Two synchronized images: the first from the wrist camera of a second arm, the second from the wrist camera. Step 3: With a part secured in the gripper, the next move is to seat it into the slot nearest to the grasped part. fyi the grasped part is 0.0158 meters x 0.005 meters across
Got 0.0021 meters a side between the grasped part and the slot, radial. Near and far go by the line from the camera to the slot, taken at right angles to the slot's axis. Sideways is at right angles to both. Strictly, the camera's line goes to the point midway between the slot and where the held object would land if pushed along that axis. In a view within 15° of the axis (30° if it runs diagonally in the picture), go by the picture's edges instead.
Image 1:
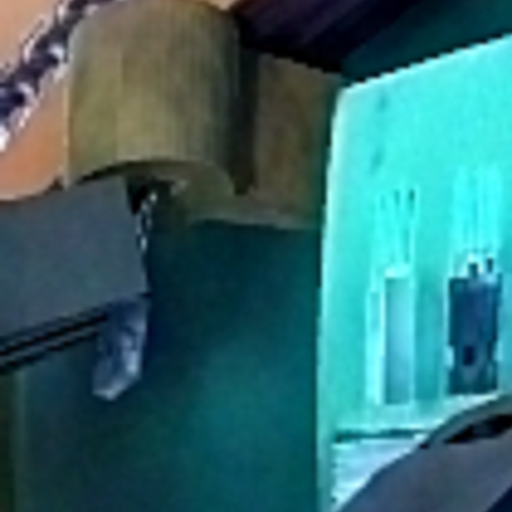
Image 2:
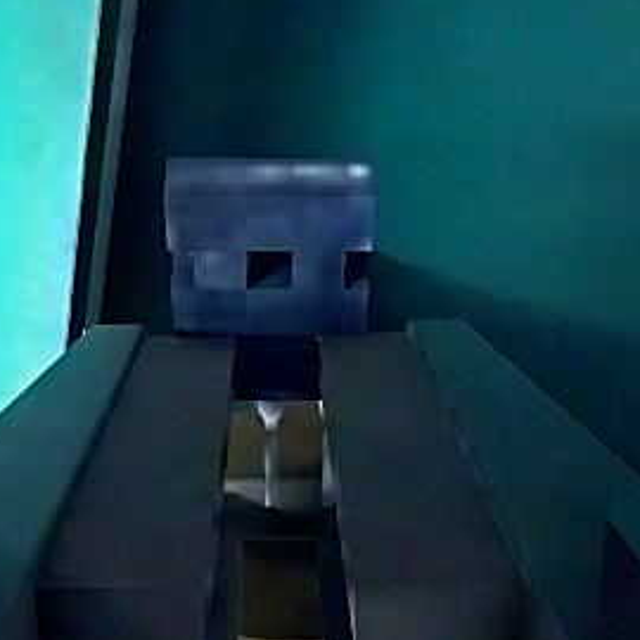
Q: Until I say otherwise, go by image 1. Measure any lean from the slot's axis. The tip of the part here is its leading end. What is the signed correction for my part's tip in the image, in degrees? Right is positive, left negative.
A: -12°
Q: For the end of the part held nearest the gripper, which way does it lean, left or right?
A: left
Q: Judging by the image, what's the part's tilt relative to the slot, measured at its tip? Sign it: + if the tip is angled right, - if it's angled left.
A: 12°
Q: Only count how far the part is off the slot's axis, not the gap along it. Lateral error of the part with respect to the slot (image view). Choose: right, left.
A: Left
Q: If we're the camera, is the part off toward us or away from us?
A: toward us
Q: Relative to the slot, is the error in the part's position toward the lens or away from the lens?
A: Toward the lens
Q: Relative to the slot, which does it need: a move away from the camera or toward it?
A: away
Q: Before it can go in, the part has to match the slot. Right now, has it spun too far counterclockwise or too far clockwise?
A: counterclockwise
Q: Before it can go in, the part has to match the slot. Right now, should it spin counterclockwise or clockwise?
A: clockwise
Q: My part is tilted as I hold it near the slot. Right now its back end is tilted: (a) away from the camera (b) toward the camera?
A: b
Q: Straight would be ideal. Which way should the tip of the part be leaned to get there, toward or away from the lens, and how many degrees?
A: Toward the lens, 4°
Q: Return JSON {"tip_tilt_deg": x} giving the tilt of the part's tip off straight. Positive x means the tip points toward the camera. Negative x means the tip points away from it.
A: {"tip_tilt_deg": -4}
